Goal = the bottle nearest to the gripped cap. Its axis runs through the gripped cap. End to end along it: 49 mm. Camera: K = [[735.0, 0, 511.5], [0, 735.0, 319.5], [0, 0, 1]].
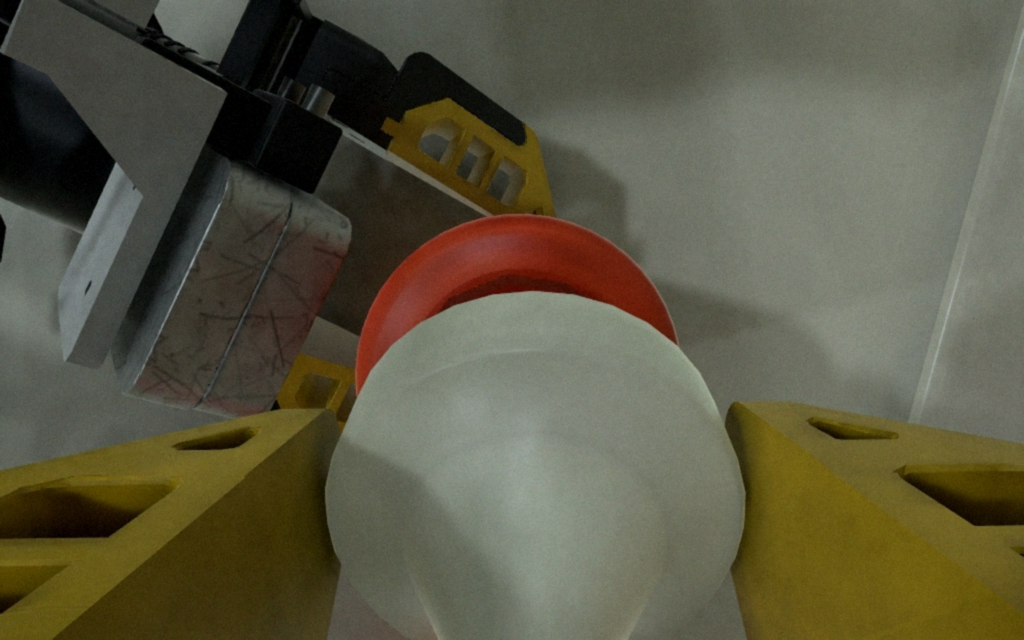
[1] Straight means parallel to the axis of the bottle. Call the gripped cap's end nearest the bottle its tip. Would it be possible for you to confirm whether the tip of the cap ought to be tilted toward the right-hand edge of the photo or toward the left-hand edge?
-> It ought to be tilted toward the left-hand edge.
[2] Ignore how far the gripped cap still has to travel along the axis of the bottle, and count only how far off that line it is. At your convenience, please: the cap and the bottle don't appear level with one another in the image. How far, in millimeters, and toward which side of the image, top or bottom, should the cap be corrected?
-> Toward the top, 2 mm
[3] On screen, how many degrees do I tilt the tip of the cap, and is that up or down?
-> 20°, down
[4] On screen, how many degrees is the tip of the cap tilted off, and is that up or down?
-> 20°, up
